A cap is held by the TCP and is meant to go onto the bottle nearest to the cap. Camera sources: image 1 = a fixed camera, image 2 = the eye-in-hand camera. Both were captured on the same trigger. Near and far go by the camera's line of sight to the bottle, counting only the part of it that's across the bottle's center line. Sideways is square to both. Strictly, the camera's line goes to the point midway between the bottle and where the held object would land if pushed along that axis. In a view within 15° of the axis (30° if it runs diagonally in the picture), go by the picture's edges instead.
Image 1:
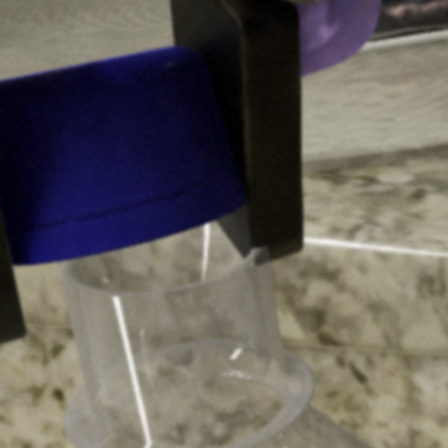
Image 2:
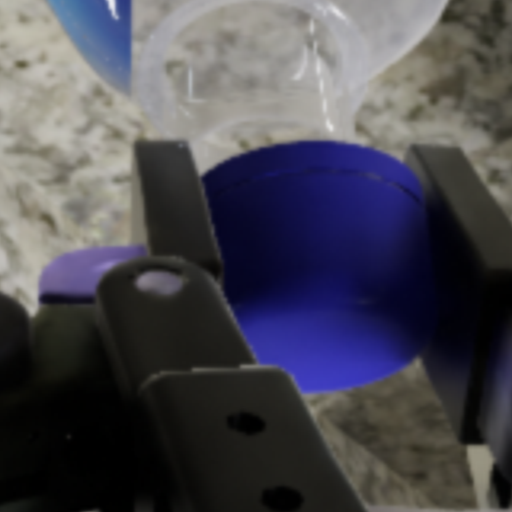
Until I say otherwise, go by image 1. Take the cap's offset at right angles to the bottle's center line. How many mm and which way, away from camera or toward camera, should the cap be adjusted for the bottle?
1.7 mm away from the camera.
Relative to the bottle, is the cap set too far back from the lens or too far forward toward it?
Too far forward toward the lens, 1.7 mm.
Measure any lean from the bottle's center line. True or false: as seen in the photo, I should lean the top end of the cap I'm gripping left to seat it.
False
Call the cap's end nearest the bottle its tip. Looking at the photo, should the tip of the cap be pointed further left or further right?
It should be pointed further left.
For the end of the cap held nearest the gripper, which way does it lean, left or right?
left
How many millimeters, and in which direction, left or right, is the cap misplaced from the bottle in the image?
4.0 mm, left
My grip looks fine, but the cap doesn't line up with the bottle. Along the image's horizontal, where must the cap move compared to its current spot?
To the right of it.
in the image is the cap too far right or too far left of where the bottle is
too far left
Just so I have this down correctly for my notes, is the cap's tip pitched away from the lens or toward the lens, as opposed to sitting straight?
Toward
